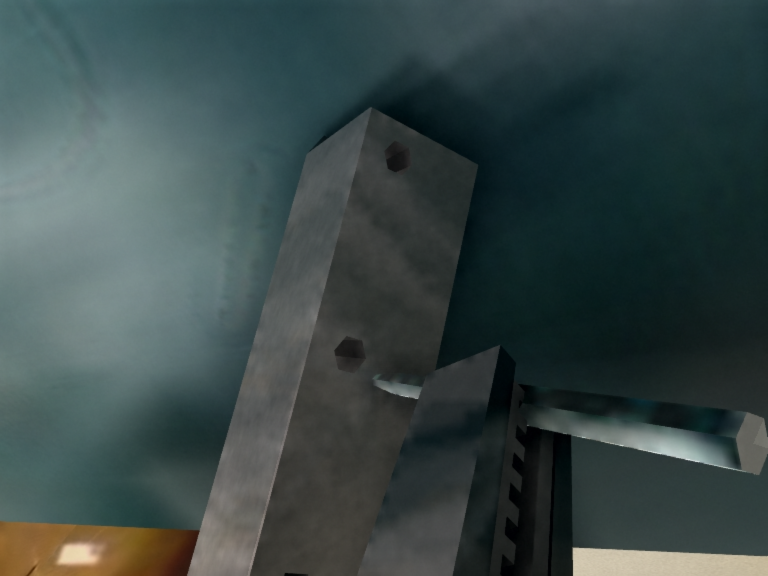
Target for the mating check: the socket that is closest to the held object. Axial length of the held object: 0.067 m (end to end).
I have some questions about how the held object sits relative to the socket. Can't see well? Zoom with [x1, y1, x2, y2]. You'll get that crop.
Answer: [320, 300, 470, 450]
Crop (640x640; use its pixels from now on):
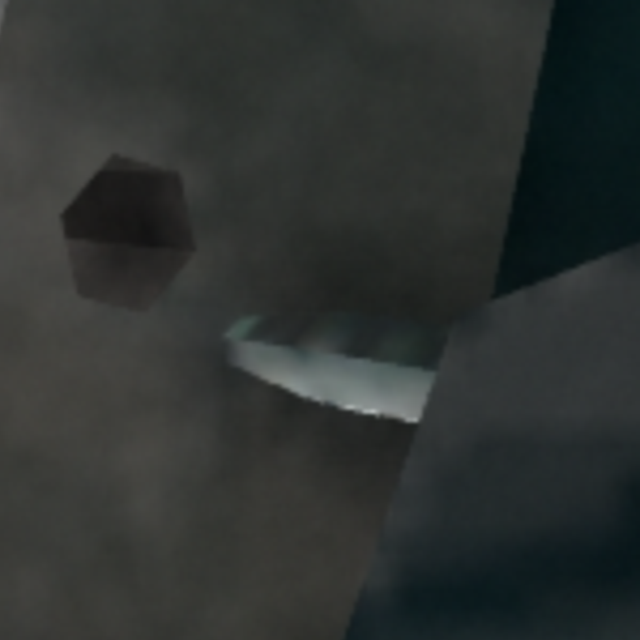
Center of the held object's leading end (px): (244, 343)
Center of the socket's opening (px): (129, 233)
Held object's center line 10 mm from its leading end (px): (362, 362)
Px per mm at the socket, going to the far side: 19.7
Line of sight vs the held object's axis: 30°
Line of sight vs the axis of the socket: 27°
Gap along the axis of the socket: 1.6 mm
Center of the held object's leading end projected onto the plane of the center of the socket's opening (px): (227, 340)
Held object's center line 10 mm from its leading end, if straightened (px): (362, 363)
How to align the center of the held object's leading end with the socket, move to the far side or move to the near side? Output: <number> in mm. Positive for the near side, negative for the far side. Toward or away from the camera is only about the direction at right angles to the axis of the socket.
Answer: 5.8
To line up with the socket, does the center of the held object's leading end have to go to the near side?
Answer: Yes
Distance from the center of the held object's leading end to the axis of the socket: 7.2 mm
